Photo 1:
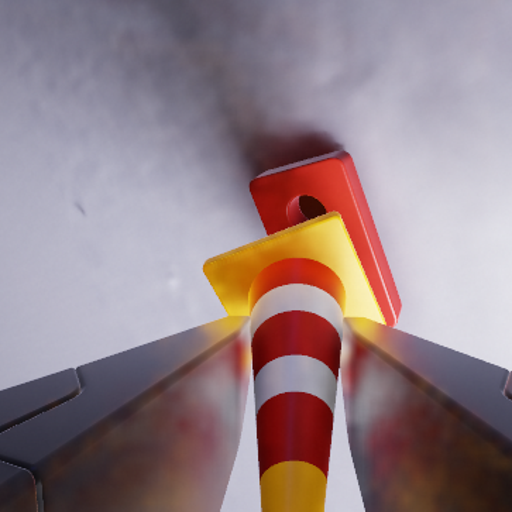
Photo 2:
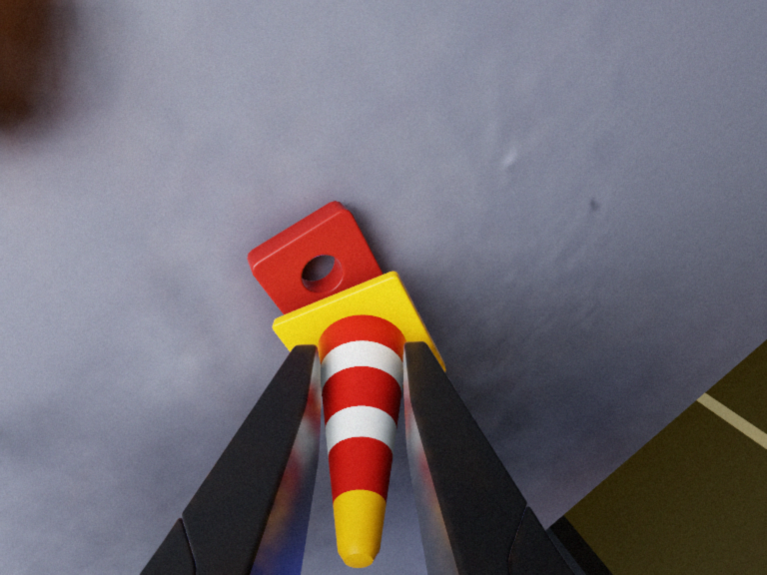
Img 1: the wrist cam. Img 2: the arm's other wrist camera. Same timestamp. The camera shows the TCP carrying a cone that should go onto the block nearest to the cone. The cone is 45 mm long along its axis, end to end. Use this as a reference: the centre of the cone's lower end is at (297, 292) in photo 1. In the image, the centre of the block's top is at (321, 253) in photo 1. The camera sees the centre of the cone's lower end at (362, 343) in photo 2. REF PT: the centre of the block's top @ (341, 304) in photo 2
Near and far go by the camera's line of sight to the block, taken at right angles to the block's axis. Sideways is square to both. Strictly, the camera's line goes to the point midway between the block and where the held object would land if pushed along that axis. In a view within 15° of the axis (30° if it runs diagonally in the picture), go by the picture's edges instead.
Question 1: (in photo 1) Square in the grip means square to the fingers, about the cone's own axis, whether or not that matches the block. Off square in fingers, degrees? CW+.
-24°
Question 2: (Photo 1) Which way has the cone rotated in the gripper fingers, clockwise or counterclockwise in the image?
Counterclockwise
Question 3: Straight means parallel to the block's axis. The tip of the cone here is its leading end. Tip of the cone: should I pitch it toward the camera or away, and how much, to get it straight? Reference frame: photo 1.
Toward, 12°
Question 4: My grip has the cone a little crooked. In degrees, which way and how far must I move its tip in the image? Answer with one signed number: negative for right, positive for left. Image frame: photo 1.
-19°
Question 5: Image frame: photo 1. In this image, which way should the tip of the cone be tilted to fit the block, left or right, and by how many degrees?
Right, 19 degrees
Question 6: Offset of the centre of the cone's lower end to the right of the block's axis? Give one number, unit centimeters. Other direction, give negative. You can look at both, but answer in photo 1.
0.1
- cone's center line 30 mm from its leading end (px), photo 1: (294, 431)
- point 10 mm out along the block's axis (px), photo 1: (305, 276)
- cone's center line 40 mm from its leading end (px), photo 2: (359, 528)
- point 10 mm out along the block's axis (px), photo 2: (355, 326)
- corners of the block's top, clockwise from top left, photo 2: (245, 270), (347, 206), (413, 330), (336, 382)
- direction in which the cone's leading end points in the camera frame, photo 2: [-0.03, -0.54, 0.84]
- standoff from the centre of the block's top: 1.6 cm
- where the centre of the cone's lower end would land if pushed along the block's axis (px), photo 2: (338, 305)
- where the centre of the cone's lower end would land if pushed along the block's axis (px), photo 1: (324, 253)
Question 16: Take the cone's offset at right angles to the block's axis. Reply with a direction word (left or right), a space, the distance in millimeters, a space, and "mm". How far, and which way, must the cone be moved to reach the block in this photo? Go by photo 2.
right 1 mm
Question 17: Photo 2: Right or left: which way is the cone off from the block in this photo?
It's off to the left.
